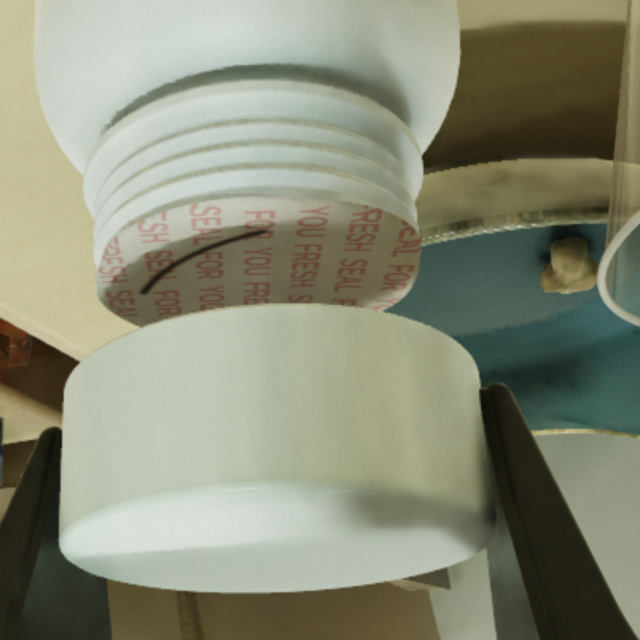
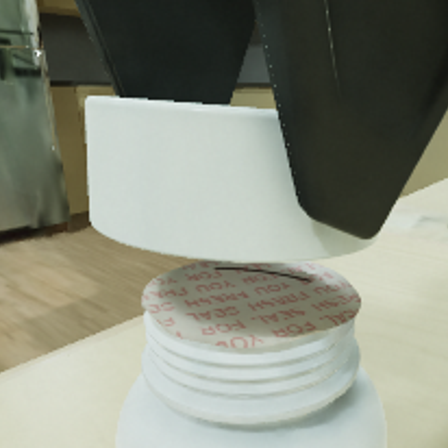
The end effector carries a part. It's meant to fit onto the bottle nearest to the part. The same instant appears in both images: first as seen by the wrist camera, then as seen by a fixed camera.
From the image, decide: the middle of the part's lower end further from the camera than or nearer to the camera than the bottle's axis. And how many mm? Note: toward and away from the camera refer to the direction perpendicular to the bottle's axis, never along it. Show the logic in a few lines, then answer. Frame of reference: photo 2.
Photo 2: leading end at [239, 219], bottle at [249, 290]
Photo 1: leading end at [269, 399], bottle at [260, 285]
Let g be the gap along the axis, d the offset away from photo 2's camera, and s the offset to the right in photo 2
s ≈ -1.4 mm
In photo 2 it looks 11.4 mm out along the axis: 0.91 g + 0.41 d = 11.4
In photo 1 it looks 0.4 mm across the axis (right is positive): -0.91 d + 0.42 s = 0.4
Solving: g = 13.0 mm, d = -1.1 mm
=> nearer, 1.1 mm
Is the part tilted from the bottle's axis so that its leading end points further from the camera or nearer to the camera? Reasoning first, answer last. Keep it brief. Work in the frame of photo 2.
If it were straight, the part would be seen about 75° from end-on
It's seen about 77° from end-on
Its tail end leans 77 - 75 = 2° further from the camera, so its leading end points nearer to the camera
=> nearer
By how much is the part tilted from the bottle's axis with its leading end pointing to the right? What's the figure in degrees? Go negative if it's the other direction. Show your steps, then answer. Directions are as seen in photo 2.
Leading end at [239, 219]
10 mm back along its center line: [242, 155]
If it were straight, that would be at [238, 155]
The difference has a component of 4.8 px to the right
At about 6.57 px/mm, that's 4.8 / 6.57 = 0.7 mm
Its tail end leans asin(0.7 / 10) = 4° that way, so its leading end points to the left
=> -4
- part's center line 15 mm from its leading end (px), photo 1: [276, 533]
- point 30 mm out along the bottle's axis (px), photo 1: [274, 553]
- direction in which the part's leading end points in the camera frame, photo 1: [-0.03, -0.92, 0.40]
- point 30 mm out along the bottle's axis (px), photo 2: [246, 106]
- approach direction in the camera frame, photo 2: [-0.01, 0.94, 0.35]
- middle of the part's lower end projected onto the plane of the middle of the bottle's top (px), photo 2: [241, 293]
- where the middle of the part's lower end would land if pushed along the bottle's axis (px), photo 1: [264, 291]
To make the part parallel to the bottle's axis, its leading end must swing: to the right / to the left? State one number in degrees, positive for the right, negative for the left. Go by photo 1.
0
